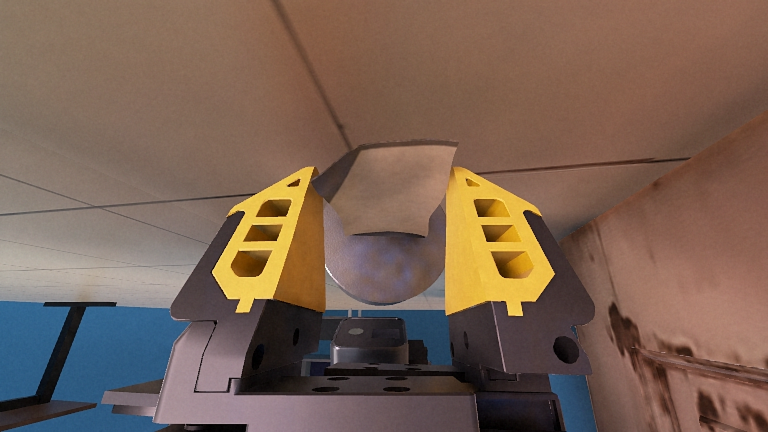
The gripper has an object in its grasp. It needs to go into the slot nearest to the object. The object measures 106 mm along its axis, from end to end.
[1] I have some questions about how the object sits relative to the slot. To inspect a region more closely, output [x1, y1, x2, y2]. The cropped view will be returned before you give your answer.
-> [320, 110, 490, 280]
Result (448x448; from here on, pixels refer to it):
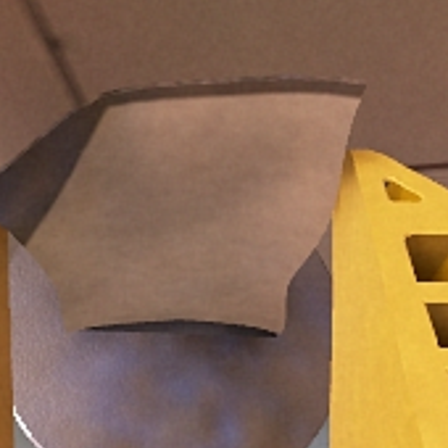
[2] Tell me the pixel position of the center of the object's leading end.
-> x=173, y=325
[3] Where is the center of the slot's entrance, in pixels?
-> x=173, y=322
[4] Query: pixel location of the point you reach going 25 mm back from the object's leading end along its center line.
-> x=174, y=294
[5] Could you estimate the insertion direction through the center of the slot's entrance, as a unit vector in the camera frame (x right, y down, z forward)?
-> [-0.09, 0.36, 0.93]
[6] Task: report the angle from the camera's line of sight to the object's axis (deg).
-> 17°
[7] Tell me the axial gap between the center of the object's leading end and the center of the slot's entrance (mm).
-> 4.7 mm
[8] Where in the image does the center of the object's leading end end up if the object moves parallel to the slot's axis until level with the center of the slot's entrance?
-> x=172, y=331
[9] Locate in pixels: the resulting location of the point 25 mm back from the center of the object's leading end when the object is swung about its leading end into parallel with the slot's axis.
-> x=184, y=293
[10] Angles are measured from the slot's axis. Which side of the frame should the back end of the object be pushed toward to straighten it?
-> Right
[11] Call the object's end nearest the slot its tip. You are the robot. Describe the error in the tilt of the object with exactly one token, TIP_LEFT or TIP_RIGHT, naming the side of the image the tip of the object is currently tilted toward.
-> TIP_RIGHT
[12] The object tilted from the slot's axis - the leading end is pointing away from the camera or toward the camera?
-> away
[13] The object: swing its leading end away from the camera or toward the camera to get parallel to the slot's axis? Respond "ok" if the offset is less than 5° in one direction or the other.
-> ok
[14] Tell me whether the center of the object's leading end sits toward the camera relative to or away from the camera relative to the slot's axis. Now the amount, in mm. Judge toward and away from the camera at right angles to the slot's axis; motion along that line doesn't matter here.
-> toward, 2.3 mm
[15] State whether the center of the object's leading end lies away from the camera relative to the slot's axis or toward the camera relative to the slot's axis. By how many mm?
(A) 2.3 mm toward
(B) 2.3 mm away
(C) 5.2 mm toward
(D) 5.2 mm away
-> A
